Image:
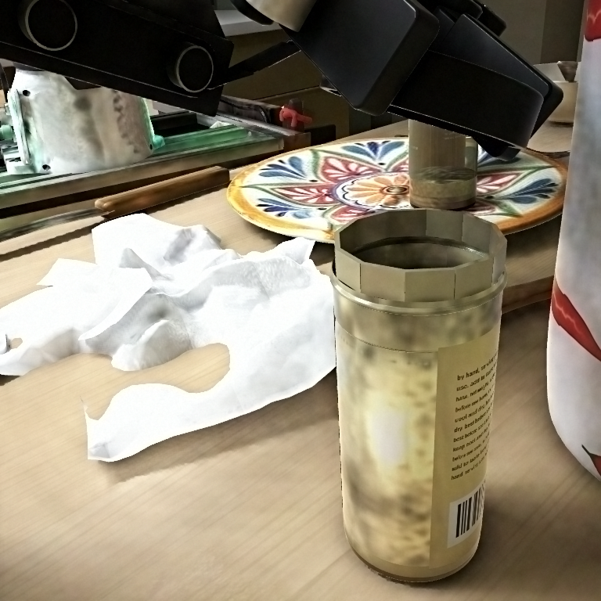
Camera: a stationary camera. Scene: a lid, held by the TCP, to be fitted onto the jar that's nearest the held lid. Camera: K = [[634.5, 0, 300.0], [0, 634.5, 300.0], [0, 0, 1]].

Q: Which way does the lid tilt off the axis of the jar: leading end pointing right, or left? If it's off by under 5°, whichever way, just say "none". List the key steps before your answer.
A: Leading end at (420, 118)
10 mm back along its center line: (435, 75)
If it were straight, that would be at (421, 74)
The difference has a component of 13.5 px right
At about 4.42 px/mm, that's 13.5 / 4.42 = 3.1 mm
Its tail end leans asin(3.1 / 10) = 18° that way, so its leading end points left
Answer: Left

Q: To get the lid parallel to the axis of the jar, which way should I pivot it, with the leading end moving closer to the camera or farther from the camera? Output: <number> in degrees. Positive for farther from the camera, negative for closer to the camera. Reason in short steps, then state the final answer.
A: If it were straight, the lid would be seen about 78° from end-on
It's seen about 92° from end-on
Its tail end leans 92 - 78 = 14° farther from the camera, so its leading end points closer to the camera
Answer: 14
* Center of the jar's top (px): (417, 236)
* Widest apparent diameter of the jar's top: 170 px
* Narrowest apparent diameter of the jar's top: 63 px
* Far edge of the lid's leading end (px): (413, 120)
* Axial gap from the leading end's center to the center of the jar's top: 29.9 mm
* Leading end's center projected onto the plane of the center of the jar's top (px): (417, 236)
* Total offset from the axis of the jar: 0.2 mm
